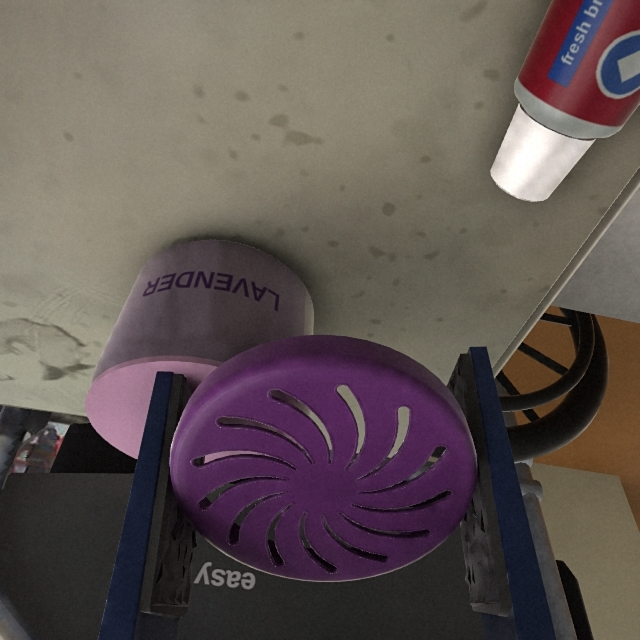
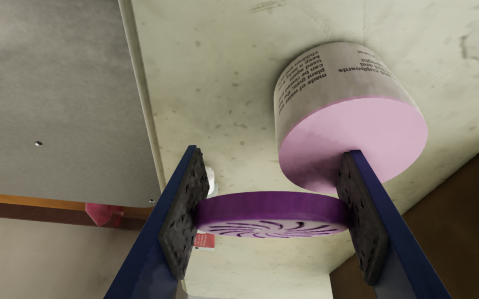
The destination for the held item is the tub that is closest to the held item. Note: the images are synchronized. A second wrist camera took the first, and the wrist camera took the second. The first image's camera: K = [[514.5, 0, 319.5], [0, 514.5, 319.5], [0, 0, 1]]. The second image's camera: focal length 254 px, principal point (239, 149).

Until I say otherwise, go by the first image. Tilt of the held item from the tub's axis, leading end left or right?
right
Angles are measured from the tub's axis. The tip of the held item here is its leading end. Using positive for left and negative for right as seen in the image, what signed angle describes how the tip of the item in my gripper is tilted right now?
-2°
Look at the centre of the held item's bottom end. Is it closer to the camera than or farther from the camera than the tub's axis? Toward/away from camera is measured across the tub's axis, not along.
closer
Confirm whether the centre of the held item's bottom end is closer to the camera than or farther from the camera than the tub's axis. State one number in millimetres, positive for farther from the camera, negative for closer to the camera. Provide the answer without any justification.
-21
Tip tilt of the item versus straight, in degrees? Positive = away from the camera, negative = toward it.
+18°
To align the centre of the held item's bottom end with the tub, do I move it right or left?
left
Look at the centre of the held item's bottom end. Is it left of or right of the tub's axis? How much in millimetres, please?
right, 30 mm
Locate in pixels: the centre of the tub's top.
(198, 428)
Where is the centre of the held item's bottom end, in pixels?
(322, 459)
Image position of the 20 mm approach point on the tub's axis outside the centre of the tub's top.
(181, 503)
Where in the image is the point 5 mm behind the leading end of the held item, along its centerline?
(322, 477)
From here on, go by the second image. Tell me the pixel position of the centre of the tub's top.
(348, 155)
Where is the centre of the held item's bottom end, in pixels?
(269, 210)
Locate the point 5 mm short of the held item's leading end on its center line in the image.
(269, 222)
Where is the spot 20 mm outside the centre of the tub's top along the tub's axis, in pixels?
(363, 196)
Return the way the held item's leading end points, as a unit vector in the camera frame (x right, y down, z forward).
[0.02, -0.91, 0.42]
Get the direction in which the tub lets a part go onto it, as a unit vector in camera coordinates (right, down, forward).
[0.03, -0.73, 0.68]
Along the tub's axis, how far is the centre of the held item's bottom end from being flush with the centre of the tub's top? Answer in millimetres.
16 mm
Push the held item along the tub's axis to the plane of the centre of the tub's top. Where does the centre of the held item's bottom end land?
(267, 180)
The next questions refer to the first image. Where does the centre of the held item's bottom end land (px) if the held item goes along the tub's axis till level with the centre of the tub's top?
(325, 397)
